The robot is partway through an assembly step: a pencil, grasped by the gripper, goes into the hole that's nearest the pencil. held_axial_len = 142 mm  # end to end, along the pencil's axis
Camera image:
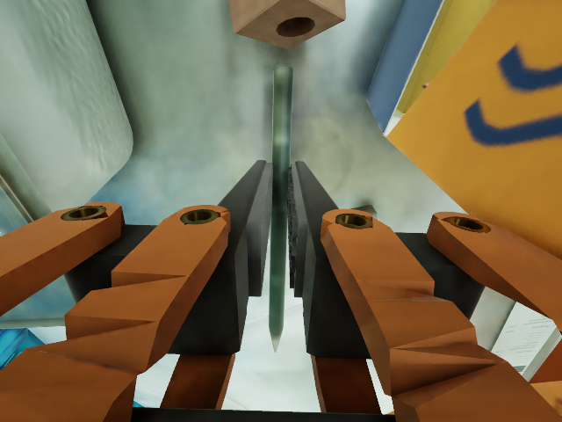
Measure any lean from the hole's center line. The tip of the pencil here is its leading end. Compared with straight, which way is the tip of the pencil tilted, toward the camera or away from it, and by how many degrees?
Away from the camera, 2°
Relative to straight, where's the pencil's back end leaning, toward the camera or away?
It's leaning toward the camera.
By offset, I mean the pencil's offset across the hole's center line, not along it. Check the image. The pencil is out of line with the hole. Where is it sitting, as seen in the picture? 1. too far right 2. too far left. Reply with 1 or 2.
2
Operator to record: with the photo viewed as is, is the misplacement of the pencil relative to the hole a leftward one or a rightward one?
Leftward
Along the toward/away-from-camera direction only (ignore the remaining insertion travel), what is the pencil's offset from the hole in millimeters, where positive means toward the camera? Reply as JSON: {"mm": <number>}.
{"mm": -18.8}
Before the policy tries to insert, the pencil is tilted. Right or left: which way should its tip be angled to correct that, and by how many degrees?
Left, 8 degrees
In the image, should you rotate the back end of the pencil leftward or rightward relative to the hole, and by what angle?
Rightward, 8°
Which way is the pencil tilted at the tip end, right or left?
Right
